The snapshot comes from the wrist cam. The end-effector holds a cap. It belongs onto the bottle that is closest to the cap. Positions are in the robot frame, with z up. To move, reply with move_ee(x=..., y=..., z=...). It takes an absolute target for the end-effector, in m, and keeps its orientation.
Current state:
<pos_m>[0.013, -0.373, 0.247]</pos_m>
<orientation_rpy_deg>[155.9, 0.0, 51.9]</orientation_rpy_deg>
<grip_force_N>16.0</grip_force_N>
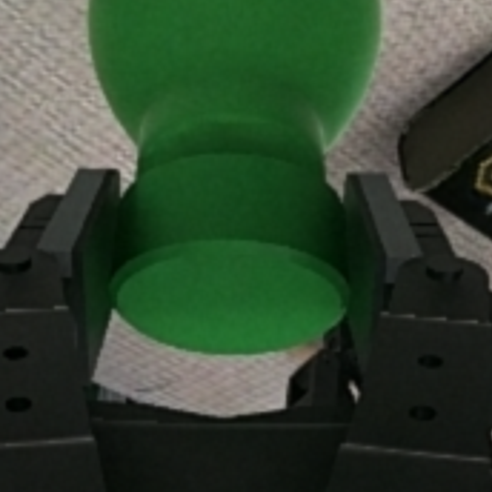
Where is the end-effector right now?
[0.013, -0.373, 0.247]

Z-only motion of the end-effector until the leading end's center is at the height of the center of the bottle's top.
move_ee(x=0.013, y=-0.373, z=0.243)
